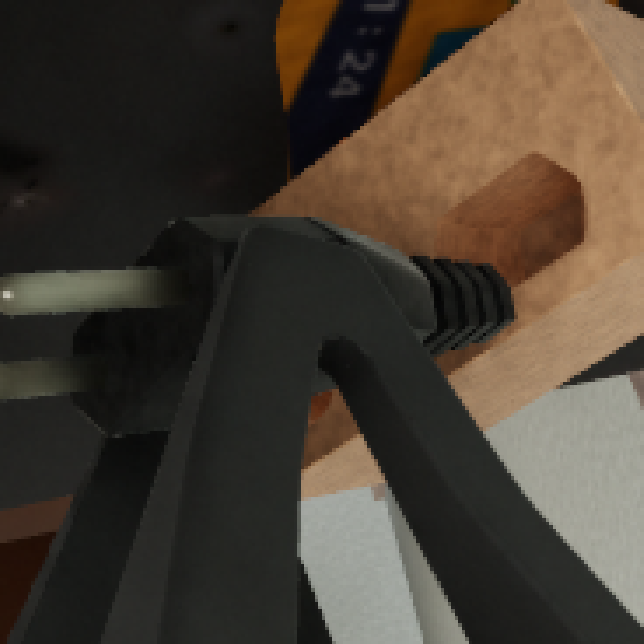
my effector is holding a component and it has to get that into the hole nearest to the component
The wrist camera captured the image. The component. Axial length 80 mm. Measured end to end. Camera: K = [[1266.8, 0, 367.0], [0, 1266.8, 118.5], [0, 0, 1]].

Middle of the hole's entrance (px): (508, 230)
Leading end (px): (486, 302)
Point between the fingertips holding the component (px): (235, 318)
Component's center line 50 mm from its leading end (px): (201, 325)
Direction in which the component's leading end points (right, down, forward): [0.72, 0.05, 0.69]
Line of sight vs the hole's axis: 28 degrees
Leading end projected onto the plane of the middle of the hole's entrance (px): (492, 302)
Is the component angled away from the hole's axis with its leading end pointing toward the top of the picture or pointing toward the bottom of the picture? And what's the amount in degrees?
Up, 4 degrees
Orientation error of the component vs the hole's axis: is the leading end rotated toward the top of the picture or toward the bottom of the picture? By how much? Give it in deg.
Up, 4 degrees
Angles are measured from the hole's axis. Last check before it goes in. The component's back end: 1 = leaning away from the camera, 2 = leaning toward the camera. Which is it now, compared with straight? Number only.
1
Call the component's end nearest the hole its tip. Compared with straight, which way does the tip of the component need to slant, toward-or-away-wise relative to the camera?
Away from the camera
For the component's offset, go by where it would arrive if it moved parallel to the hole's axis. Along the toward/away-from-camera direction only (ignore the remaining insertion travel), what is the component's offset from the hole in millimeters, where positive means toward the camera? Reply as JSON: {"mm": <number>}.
{"mm": -2.1}
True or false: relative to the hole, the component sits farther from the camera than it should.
True
